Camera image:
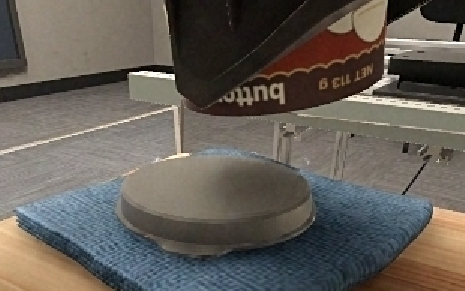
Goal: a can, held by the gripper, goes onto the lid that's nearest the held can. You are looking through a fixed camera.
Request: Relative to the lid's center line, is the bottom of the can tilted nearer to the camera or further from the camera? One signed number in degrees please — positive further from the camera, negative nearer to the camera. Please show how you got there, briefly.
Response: If it were straight, the can would be seen about 82° from end-on
It's seen about 76° from end-on
Its rear end leans 82 - 76 = 6° nearer to the camera, so its bottom points further from the camera
So: +6
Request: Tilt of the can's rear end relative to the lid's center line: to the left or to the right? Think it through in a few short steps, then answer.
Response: Bottom at (279,81)
10 mm back along its center line: (276,48)
If it were straight, that would be at (281,47)
The difference has a component of 5.2 px to the left
At about 3.16 px/mm, that's 5.2 / 3.16 = 1.6 mm
Its rear end leans asin(1.6 / 10) = 9° that way, so its bottom points to the right
So: left
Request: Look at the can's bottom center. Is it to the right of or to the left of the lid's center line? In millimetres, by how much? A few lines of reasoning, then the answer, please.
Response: Bottom at (279,81), lid at (216,181)
Gap along the axis ≈ 27.8 mm
Pushed straight on, it lands at (273,164)
Its miss has a component of 55.6 px to the right
Scale that way ≈ 2.89 px/mm
Offset = 55.6 / 2.89 = 19.2 mm
So: 19.2 mm right
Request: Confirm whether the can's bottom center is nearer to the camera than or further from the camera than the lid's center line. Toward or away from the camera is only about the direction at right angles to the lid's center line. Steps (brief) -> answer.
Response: Bottom at (279,81), lid at (216,181)
Gap along the axis ≈ 27.8 mm
Pushed straight on, it lands at (273,164)
Its miss has a component of 18.4 px further from the camera
Scale that way ≈ 0.94 px/mm
Offset = 18.4 / 0.94 = 19.6 mm
So: further
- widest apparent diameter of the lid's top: 193 px
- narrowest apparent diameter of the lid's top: 67 px
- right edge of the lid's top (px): (313,184)
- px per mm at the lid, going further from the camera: 1.1
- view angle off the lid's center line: 70 degrees
